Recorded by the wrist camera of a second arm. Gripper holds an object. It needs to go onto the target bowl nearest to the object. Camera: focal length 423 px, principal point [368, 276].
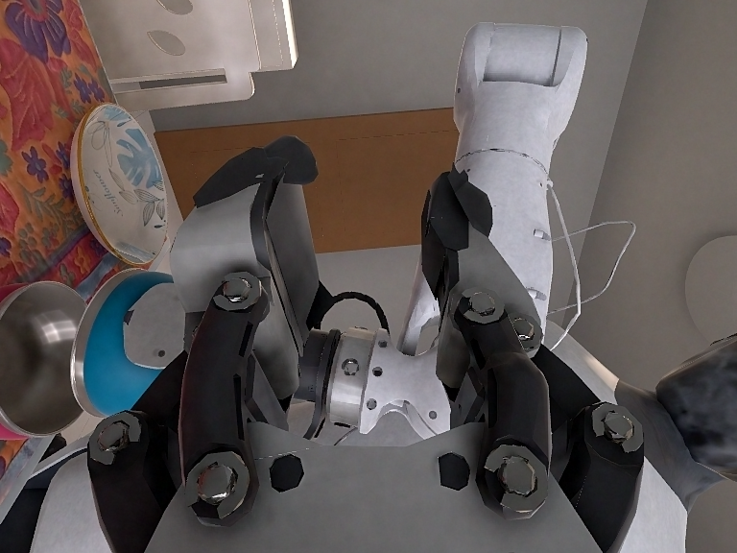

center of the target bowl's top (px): [55, 356]
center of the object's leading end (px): [125, 340]
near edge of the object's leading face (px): [71, 343]
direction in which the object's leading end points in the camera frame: [-0.99, -0.14, 0.05]
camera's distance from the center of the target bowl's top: 42.7 cm
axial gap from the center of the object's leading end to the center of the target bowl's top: 50.4 mm
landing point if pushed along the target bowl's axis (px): [64, 346]
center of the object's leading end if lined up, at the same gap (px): [118, 350]
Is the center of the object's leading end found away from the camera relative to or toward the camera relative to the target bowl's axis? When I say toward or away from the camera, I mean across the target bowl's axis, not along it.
away
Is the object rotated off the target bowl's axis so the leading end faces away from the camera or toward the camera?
away
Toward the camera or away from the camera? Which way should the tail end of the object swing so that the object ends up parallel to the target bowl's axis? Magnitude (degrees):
away, 3°
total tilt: 14°
